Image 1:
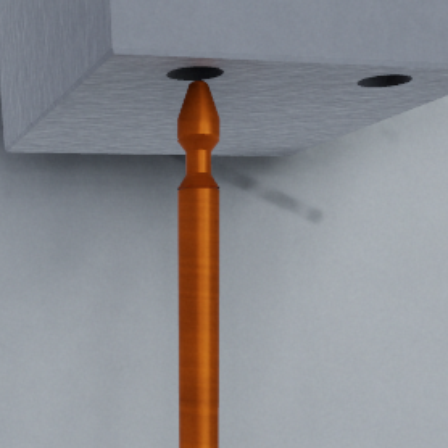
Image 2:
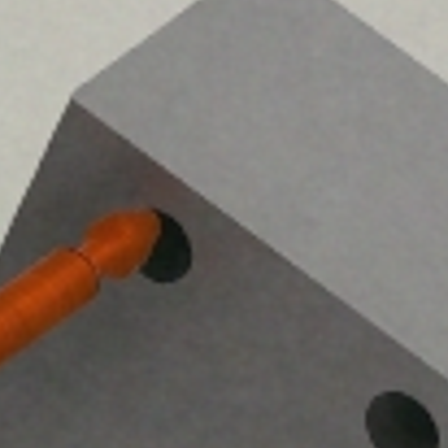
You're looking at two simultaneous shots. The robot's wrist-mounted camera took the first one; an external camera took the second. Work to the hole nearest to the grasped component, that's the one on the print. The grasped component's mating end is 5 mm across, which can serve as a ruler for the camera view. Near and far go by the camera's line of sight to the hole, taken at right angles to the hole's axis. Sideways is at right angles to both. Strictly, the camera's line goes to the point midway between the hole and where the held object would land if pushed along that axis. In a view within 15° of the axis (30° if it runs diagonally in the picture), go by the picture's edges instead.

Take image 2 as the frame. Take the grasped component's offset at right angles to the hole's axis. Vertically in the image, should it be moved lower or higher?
Lower

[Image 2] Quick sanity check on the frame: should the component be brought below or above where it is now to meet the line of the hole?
Below

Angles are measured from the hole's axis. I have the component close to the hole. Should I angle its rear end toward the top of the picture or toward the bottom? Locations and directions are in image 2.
Bottom

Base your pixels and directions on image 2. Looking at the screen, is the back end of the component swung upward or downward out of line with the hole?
upward

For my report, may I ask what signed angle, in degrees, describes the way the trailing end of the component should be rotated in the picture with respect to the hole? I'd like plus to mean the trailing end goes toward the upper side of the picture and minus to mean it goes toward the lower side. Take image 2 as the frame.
-2°

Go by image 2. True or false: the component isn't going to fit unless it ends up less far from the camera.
False
